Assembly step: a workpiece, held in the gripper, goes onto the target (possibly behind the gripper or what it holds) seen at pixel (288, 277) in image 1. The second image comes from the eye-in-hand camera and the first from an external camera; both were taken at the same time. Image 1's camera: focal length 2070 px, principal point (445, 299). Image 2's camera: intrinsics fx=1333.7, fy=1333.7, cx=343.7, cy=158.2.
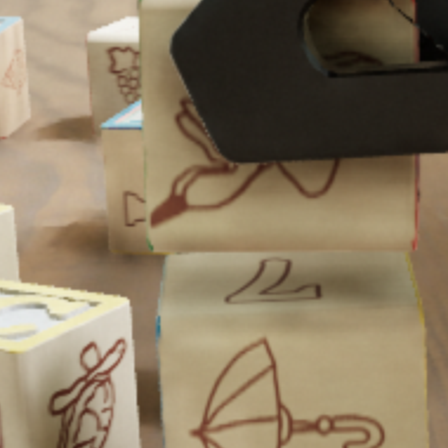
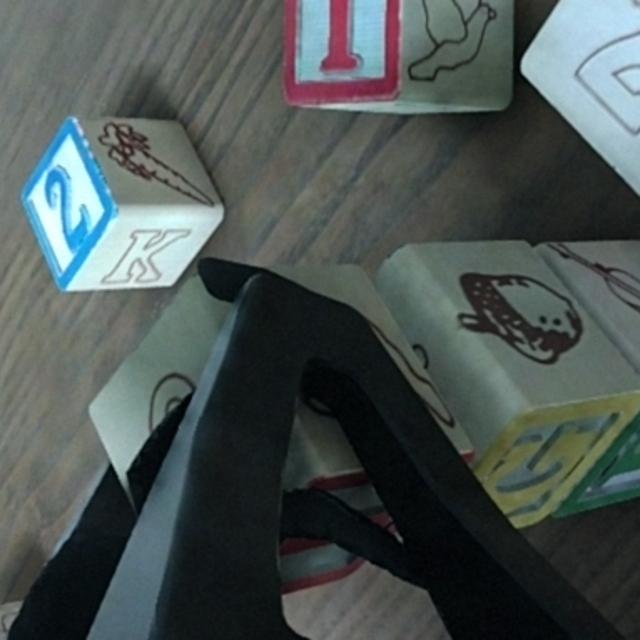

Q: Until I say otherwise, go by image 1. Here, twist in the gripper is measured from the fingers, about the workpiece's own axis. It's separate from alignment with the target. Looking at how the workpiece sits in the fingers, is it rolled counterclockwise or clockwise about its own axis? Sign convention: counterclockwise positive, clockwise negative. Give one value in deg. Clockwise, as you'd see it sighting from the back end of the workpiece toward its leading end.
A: +1

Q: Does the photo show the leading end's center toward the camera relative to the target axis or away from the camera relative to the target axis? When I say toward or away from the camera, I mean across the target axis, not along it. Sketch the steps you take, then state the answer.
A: Image 1: leading end at (291, 229), target at (288, 277)
Image 2: leading end at (358, 420), target at (399, 399)
Let g be the gap along the axis, d the offset away from image 1's camera, and s the offset to the right in image 1
s ≈ 0.7 mm
In image 1 it looks 5.6 mm out along the axis: 0.96 g + 0.29 d = 5.6
In image 2 it looks 5.8 mm out along the axis: 0.7 g - 0.58 d - 0.41 s = 5.8
Solving: g = 6.6 mm, d = -2.5 mm
Final answer: Toward

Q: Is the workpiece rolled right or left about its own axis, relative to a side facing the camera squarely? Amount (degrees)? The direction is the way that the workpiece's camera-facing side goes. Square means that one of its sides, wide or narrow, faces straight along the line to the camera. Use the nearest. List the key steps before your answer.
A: Across its leading end, its midline runs from (164, 229) to (418, 229)
Square to the camera, that would run from (163, 231) to (418, 227)
So it's rolled about 4° left
Final answer: Left, 4°

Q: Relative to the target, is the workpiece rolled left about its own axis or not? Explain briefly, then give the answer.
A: Across its leading end, its midline runs from (164, 229) to (418, 229)
Matched to the target, that would run from (163, 232) to (418, 227)
So it's rolled about 5° left
Final answer: Yes

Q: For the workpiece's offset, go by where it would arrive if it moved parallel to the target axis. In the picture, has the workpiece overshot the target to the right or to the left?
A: It has overshot to the right.

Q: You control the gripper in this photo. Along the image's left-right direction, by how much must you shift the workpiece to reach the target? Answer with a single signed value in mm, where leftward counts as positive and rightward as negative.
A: +0.7 mm

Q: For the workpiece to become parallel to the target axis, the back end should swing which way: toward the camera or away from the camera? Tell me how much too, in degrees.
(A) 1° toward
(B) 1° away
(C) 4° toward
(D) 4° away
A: C

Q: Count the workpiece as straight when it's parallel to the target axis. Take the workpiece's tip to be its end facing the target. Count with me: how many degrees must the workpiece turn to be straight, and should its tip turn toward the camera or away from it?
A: 4 degrees, away from the camera.
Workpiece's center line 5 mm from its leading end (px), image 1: (290, 187)
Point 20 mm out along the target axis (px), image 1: (280, 113)
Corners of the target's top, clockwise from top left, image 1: (163, 250), (406, 239), (425, 307), (153, 321)
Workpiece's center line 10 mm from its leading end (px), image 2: (305, 427)
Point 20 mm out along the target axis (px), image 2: (288, 415)
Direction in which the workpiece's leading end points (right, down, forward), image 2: [0.68, 0.05, 0.73]
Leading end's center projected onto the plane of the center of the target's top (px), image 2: (393, 415)
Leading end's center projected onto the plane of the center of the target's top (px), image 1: (294, 283)

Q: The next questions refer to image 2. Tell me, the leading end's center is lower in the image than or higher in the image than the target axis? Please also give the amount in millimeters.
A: Lower, 2.0 mm

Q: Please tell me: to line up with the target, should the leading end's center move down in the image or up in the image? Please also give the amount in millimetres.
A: Up, 2.0 mm

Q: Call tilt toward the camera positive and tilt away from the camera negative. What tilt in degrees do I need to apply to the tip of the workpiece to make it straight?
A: +4°

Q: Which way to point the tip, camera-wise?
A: Toward the camera.
